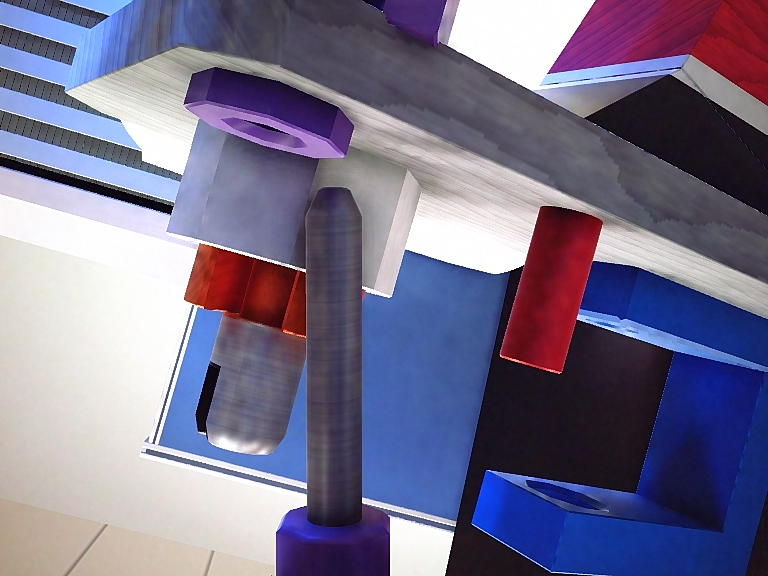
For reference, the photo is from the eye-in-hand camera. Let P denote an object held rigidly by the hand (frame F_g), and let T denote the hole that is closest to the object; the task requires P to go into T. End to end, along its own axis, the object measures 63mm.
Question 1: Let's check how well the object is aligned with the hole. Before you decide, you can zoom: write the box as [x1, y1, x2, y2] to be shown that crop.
[100, 40, 510, 450]
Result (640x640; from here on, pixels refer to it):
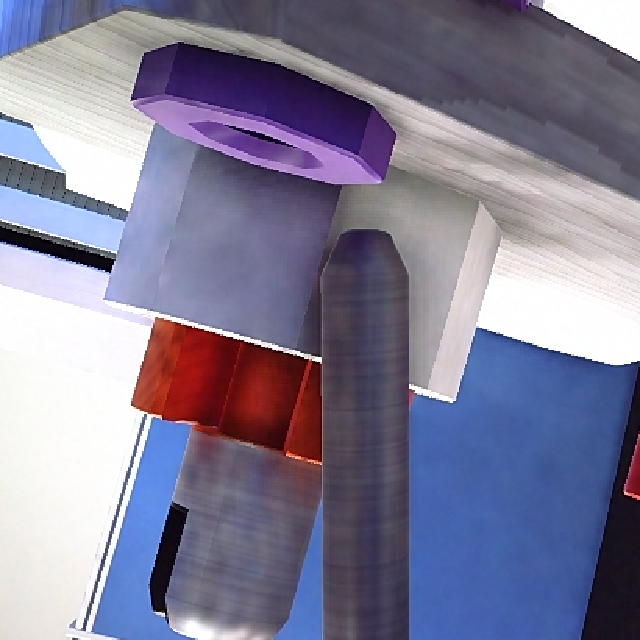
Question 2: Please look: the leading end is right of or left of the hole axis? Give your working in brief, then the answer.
Leading end at (365,231), hole at (258,145)
Gap along the axis ≈ 3.3 mm
Pushed straight in, it lands at (376,191)
Its miss has a component of 126.3 px right
Scale that way ≈ 13.16 px/mm
Offset = 126.3 / 13.16 = 9.6 mm
Answer: Right
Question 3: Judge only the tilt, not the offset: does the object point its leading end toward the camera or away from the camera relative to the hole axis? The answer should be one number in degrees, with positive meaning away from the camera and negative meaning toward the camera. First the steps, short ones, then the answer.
If it were straight, the object would be seen about 83° from end-on
It's seen about 86° from end-on
Its rear end leans 86 - 83 = 3° away from the camera, so its leading end points toward the camera
Answer: -3
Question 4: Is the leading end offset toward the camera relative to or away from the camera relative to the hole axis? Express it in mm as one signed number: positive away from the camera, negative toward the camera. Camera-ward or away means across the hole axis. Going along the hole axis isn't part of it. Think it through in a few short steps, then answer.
Leading end at (365,231), hole at (258,145)
Gap along the axis ≈ 3.3 mm
Pushed straight in, it lands at (376,191)
Its miss has a component of 9.1 px away from the camera
Scale that way ≈ 2.15 px/mm
Offset = 9.1 / 2.15 = 4.2 mm
Answer: 4.2
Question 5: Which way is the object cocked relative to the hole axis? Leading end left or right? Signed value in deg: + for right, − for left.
-16
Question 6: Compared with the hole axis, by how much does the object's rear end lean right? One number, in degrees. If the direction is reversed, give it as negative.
16
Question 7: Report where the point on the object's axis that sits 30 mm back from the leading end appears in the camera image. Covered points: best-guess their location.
(365,606)
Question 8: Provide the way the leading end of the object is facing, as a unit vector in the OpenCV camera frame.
[0.00, -1.00, -0.06]
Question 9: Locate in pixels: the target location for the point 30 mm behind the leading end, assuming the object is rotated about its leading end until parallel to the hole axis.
(260,598)
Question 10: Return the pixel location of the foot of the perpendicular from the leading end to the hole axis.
(246,187)
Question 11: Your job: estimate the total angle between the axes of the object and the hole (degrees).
16°
